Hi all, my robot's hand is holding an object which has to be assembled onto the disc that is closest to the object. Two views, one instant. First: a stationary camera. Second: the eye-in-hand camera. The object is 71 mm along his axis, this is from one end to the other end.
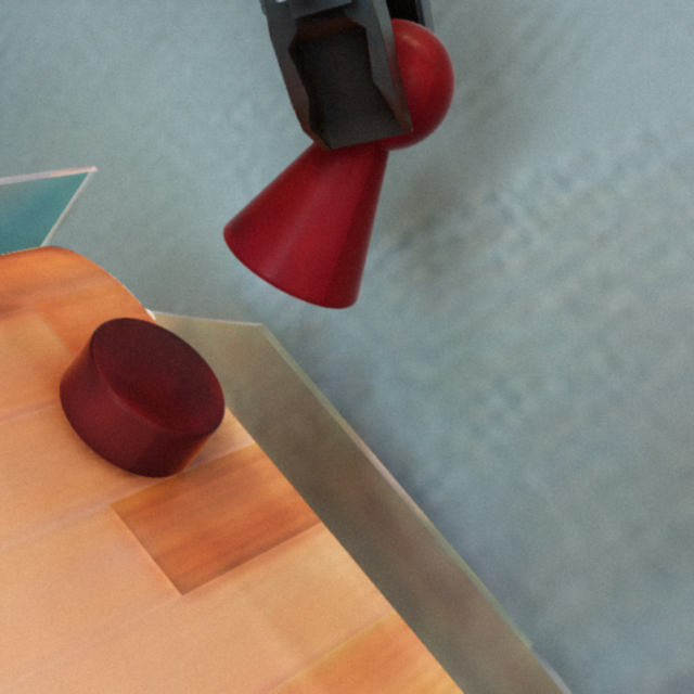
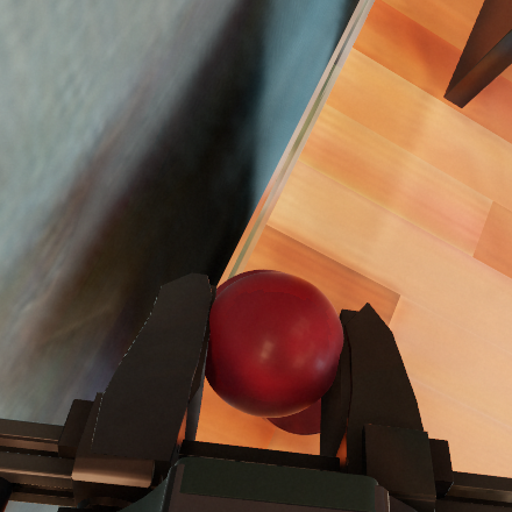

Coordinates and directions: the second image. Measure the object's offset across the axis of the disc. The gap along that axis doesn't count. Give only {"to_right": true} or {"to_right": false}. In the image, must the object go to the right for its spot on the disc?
{"to_right": true}
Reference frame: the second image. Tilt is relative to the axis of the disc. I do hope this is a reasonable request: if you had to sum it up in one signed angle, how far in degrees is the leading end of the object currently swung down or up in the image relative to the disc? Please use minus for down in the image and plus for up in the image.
+9°
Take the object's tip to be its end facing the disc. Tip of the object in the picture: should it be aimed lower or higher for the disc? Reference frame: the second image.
lower
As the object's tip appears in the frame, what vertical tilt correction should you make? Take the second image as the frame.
Tip tilted down
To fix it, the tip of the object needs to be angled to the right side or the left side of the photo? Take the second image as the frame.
It needs to be angled to the left side.
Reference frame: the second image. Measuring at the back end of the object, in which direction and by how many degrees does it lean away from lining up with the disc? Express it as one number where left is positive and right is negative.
+10°
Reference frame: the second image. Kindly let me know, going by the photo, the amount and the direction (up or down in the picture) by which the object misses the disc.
Up, 9.7 mm
